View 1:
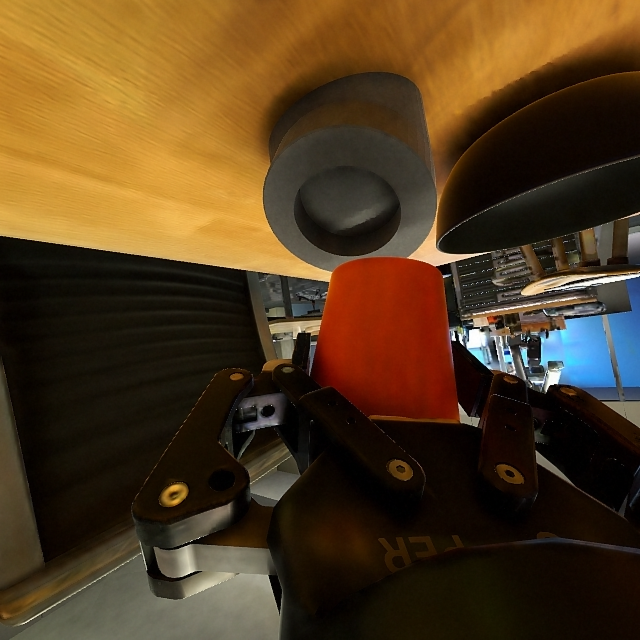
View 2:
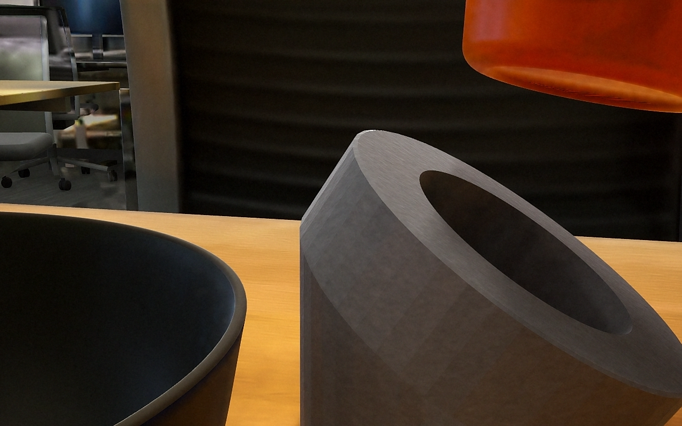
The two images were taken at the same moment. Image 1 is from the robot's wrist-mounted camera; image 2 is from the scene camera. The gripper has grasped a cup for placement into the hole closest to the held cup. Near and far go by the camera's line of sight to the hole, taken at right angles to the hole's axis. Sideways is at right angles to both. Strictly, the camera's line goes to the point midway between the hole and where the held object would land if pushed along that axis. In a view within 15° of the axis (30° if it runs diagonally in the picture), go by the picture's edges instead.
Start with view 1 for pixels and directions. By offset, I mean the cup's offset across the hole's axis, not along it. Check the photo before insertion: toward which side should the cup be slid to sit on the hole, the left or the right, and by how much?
The left, 25.6 mm
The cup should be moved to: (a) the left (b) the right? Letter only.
a
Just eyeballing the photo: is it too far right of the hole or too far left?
It's too far right.
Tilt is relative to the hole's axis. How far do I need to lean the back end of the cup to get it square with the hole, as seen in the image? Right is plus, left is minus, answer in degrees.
-3°
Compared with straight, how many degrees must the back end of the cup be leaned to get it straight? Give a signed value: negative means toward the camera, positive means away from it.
-26°
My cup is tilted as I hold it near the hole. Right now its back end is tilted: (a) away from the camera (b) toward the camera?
a
